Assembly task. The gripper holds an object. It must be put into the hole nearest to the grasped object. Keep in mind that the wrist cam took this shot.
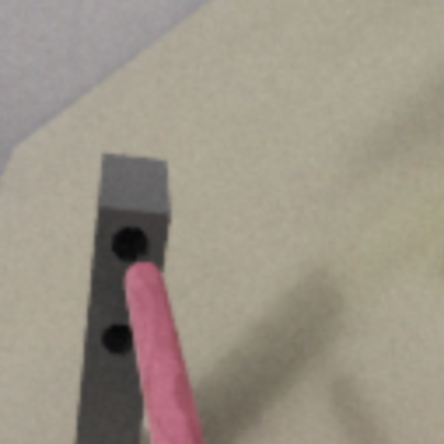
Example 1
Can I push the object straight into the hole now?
No. Tilt the object's tail end 4.8° to the left, pivoting on its leading end. Shift the object 3 mm to the left. Then push it straight in.

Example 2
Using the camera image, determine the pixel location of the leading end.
[141, 267]

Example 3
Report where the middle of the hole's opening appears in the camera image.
[130, 244]

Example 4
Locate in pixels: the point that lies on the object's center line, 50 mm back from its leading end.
[162, 368]

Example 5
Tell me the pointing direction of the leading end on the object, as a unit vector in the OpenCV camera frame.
[-0.13, -0.48, 0.87]

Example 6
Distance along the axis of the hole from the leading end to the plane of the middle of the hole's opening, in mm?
14 mm

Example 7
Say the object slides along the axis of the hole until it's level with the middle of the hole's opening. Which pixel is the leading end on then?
[140, 244]

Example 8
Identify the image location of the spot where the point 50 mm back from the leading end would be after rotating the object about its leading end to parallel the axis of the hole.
[142, 371]
